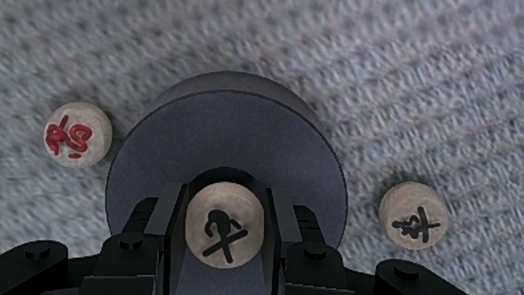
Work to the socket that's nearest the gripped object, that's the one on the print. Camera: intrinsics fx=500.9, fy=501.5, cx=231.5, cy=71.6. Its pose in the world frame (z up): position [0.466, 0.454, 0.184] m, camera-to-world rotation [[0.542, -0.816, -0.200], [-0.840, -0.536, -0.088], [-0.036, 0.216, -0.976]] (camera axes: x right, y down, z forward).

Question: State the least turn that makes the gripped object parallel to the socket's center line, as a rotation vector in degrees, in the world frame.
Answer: [1, -4, 0]
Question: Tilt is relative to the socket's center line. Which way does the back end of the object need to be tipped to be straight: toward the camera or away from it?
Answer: The back end needs to be tipped away from the camera.
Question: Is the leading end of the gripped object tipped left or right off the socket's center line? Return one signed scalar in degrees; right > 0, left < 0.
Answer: -1
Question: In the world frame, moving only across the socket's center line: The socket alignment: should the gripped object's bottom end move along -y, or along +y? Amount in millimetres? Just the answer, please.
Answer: -y, 1.2 mm
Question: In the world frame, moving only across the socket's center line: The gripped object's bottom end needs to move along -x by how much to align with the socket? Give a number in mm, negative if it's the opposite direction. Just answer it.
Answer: +3.0
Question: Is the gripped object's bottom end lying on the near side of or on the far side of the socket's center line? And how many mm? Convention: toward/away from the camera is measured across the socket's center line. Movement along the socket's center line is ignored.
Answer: Near side, 3.2 mm
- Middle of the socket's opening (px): (225,208)
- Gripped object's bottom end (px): (225,216)
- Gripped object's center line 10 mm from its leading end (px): (224,231)
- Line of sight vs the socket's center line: 28°
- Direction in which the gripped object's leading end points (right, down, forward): [0.02, -0.14, 0.99]
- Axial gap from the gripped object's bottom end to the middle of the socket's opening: 11.5 mm
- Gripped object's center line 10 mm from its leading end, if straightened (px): (223,233)
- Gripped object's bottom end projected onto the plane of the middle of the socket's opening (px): (227,199)
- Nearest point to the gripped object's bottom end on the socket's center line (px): (223,225)
